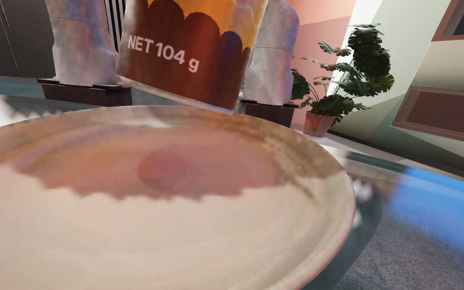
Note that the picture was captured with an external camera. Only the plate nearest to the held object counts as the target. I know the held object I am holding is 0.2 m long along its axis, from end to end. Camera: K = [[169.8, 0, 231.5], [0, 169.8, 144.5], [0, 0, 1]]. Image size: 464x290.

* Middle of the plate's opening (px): (183, 134)
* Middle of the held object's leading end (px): (180, 98)
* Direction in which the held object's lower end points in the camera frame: [-0.30, 0.93, 0.22]
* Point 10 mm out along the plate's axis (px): (183, 119)
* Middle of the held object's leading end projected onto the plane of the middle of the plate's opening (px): (181, 133)
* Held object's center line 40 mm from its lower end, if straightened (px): (180, 20)
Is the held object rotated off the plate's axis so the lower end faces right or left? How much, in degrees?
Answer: Left, 13 deg
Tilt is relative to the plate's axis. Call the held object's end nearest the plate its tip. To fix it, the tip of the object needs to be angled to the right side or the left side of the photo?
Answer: It needs to be angled to the right side.
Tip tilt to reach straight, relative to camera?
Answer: 5° away from the camera.
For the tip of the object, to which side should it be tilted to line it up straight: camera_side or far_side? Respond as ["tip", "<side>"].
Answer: ["tip", "far_side"]
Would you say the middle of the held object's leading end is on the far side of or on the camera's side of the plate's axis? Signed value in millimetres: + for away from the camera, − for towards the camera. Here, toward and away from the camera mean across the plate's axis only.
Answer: +0.6
